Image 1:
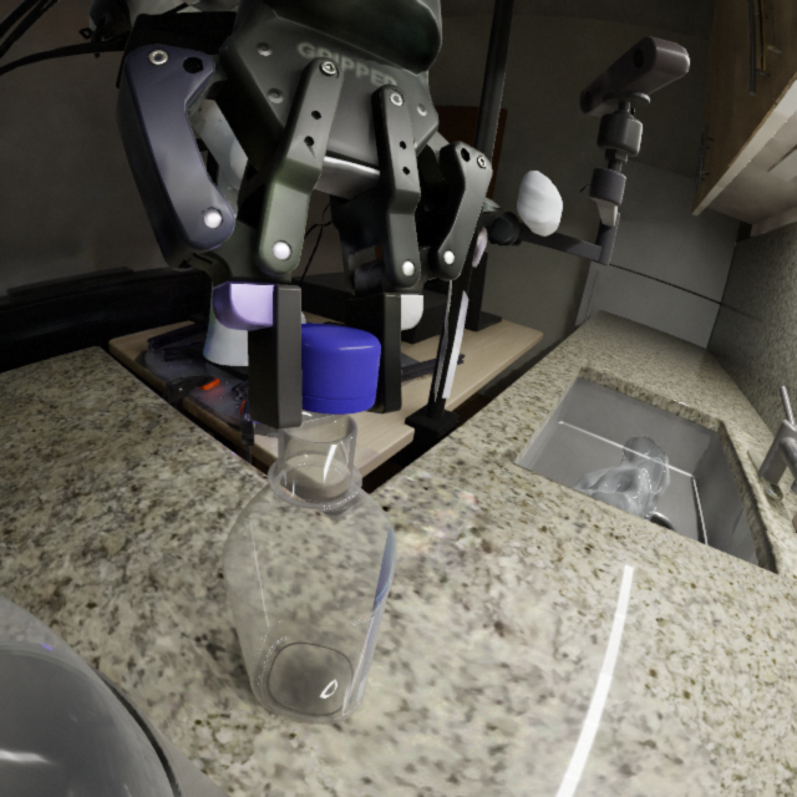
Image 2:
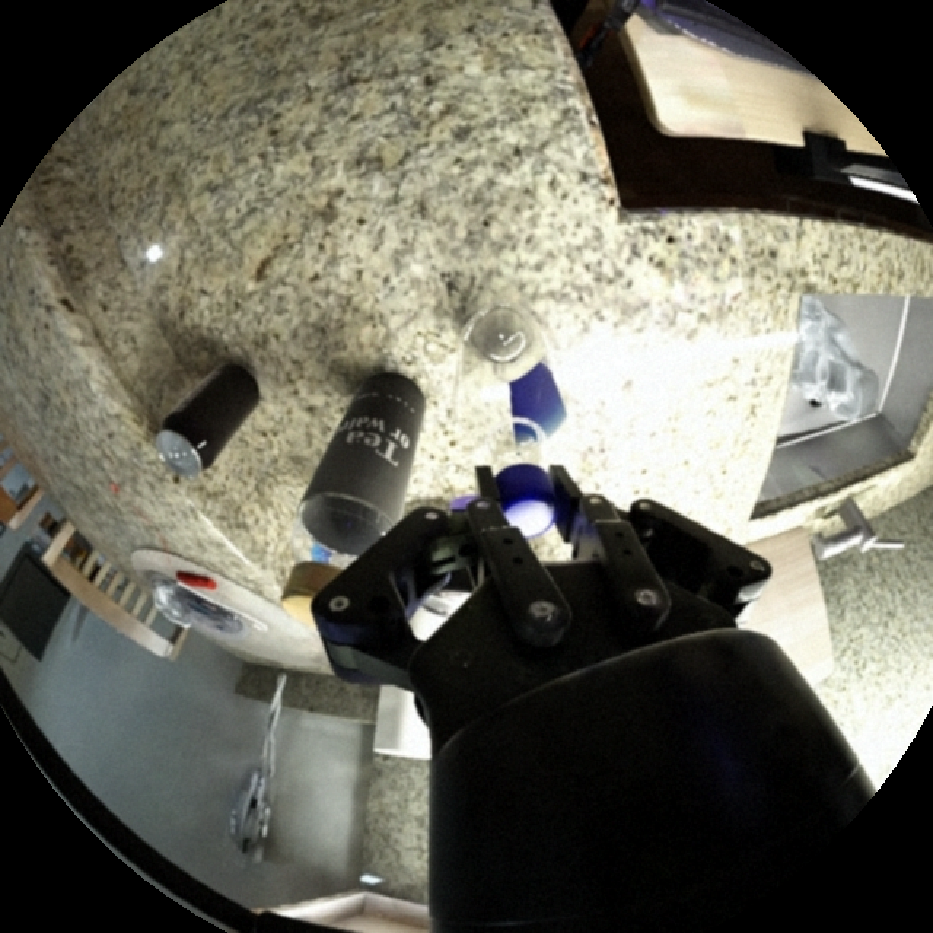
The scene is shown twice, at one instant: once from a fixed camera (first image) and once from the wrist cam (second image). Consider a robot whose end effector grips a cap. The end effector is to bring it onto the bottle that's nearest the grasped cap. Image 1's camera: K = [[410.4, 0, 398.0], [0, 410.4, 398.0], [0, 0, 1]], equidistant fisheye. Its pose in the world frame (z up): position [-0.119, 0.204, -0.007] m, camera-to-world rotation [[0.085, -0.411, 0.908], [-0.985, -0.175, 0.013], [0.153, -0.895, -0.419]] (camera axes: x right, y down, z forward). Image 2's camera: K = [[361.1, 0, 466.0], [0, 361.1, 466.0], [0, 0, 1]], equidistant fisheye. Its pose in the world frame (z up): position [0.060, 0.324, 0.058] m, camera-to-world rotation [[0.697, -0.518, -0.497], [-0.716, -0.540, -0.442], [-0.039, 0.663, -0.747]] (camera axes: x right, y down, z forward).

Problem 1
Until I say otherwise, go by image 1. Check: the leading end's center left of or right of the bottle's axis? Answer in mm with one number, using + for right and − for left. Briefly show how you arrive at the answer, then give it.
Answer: Leading end at x=325, y=396, bottle at x=318, y=423
Gap along the axis ≈ 10.7 mm
Pushed straight on, it lands at x=322, y=426
Its miss has a component of 5.0 px right
Scale that way ≈ 3.18 px/mm
Offset = 5.0 / 3.18 = 1.6 mm
Answer: 1.6
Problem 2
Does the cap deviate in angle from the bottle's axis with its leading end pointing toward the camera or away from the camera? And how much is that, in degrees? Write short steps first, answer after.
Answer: If it were straight, the cap would be seen about 64° from end-on
It's seen about 71° from end-on
Its rear end leans 71 - 64 = 7° away from the camera, so its leading end points toward the camera
Answer: toward, 7°
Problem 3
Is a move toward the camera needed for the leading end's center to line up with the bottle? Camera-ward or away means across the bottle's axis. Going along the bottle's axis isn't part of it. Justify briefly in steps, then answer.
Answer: Image 1: leading end at x=325, y=396, bottle at x=318, y=423
Image 2: leading end at x=520, y=489, bottle at x=518, y=470
Let g be the gap along the axis, d the offset away from image 1's camera, and s the offset to the right in image 1
s ≈ 1.6 mm
In image 1 it looks 8.5 mm out along the axis: 0.87 g + 0.5 d = 8.5
In image 2 it looks 8.8 mm out along the axis: 0.67 g - 0.55 d + 0.49 s = 8.8
Solving: g = 10.7 mm, d = -1.6 mm
Answer: no
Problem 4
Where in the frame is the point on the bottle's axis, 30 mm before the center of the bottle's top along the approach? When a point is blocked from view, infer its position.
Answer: x=325, y=332
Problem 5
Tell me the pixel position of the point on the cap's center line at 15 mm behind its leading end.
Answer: x=331, y=347
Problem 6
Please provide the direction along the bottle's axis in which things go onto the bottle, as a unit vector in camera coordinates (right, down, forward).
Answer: [-0.15, 0.89, 0.42]
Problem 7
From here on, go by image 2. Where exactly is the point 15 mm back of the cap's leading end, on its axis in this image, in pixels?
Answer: x=525, y=511
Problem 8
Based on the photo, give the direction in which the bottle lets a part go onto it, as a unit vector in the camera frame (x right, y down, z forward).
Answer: [0.04, -0.66, 0.75]
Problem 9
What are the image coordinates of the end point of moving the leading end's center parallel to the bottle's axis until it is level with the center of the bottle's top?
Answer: x=518, y=473
